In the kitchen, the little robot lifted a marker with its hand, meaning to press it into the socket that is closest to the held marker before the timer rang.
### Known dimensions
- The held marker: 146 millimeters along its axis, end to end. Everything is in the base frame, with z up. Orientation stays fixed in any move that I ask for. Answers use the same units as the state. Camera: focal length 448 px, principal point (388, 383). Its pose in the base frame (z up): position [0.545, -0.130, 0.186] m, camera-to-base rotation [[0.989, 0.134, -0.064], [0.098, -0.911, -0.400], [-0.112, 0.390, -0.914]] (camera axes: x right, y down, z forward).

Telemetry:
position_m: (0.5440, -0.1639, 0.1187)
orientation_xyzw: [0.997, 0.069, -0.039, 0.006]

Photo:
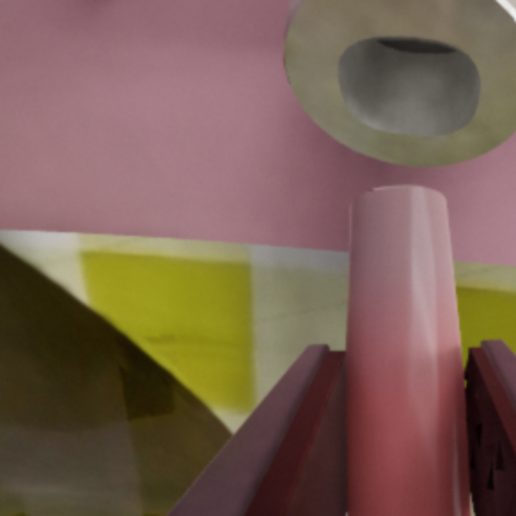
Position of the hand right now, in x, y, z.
(0.5440, -0.1639, 0.1187)
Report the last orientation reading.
[0.997, 0.069, -0.039, 0.006]
